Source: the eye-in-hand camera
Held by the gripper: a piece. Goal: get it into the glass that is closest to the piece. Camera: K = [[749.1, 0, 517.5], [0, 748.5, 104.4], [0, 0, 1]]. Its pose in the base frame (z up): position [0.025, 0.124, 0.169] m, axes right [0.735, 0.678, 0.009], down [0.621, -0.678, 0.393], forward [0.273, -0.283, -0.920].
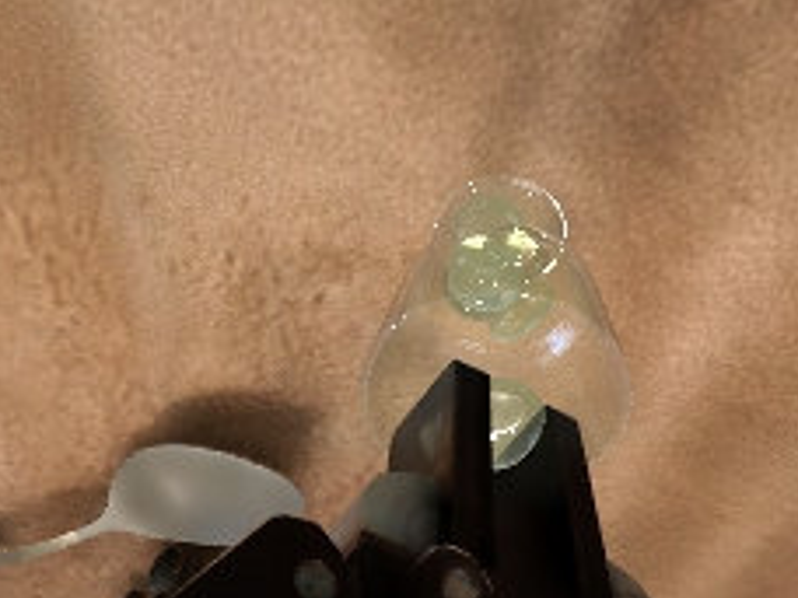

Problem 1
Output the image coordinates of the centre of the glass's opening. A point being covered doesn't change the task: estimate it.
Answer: [496, 402]

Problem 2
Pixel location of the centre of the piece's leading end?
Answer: [493, 409]

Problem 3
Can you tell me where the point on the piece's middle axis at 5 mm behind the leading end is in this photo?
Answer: [493, 430]

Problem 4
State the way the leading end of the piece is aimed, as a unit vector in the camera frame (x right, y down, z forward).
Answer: [-0.03, -0.33, 0.94]

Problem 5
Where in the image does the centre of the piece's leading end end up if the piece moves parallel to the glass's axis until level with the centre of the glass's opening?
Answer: [493, 392]

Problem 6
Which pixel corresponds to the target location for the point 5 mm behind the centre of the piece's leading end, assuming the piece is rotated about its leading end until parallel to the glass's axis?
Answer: [492, 431]

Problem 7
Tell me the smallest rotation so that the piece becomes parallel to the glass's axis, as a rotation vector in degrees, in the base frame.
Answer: [4, 2, 0]

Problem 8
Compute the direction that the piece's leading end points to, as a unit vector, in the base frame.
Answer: [0.03, -0.07, -1.00]

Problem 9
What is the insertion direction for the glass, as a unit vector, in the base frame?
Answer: [0.00, 0.00, -1.00]

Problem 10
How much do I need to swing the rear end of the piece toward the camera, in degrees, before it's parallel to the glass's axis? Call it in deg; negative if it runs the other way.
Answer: -4

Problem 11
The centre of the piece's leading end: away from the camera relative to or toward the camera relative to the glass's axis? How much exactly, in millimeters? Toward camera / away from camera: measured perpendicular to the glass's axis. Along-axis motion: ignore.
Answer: Toward, 2.4 mm

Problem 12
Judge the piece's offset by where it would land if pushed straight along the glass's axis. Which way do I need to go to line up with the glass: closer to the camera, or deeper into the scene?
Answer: Deeper into the scene.

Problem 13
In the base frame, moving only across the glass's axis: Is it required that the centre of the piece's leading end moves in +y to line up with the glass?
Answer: No
